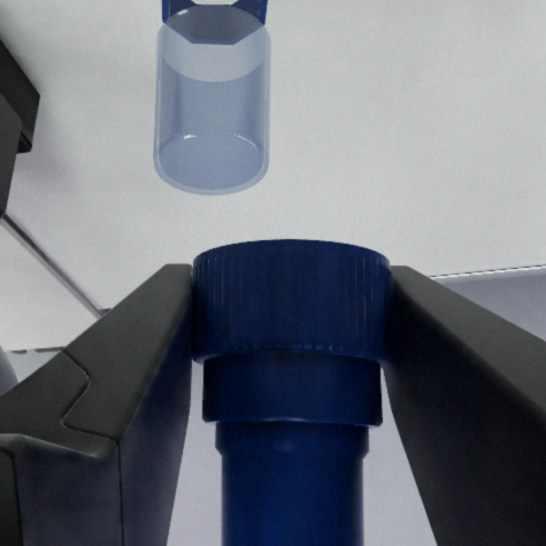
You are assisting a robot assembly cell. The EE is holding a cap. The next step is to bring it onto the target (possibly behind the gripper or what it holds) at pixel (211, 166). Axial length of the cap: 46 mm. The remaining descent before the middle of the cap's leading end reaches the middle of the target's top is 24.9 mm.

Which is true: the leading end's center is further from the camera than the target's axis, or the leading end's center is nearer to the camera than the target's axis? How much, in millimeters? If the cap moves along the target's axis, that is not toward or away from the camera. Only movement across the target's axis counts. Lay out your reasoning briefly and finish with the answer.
Leading end at (290, 264), target at (211, 166)
Gap along the axis ≈ 24.9 mm
Pushed straight on, it lands at (283, 125)
Its miss has a component of 40.9 px nearer to the camera
Scale that way ≈ 3.46 px/mm
Offset = 40.9 / 3.46 = 11.8 mm
Answer: 11.8 mm nearer
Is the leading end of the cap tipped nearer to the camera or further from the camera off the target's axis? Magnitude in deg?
12° nearer
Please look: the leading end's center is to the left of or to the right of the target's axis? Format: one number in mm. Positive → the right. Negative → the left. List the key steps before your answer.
Leading end at (290, 264), target at (211, 166)
Gap along the axis ≈ 24.9 mm
Pushed straight on, it lands at (283, 125)
Its miss has a component of 73.1 px to the right
Scale that way ≈ 5.96 px/mm
Offset = 73.1 / 5.96 = 12.3 mm
Answer: +12.3
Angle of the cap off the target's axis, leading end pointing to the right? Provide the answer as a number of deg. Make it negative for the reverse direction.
+1
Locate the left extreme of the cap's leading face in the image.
(193, 262)
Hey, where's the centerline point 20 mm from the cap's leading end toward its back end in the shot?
(291, 410)
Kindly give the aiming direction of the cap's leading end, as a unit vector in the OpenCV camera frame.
[0.03, -0.94, 0.35]
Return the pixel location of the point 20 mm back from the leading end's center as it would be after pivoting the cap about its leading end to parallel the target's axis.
(296, 404)
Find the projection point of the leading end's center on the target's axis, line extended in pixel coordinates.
(208, 298)
